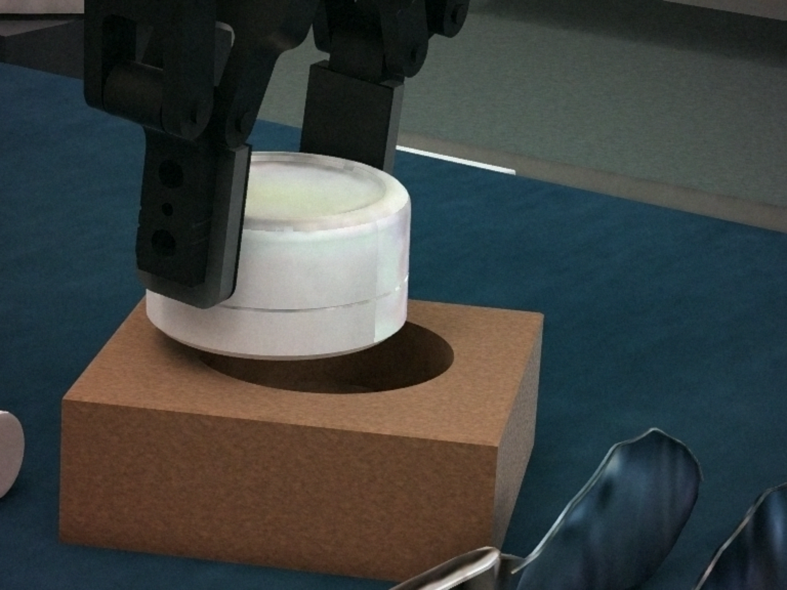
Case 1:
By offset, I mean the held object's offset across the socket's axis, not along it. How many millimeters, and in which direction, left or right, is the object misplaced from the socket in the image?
11.0 mm, left
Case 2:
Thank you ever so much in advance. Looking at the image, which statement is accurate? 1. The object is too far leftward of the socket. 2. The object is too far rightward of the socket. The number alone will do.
1
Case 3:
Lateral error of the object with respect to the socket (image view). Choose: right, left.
Left
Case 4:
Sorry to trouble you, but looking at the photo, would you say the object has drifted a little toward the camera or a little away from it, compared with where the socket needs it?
away
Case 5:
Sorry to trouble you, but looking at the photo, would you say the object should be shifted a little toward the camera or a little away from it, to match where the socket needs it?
toward
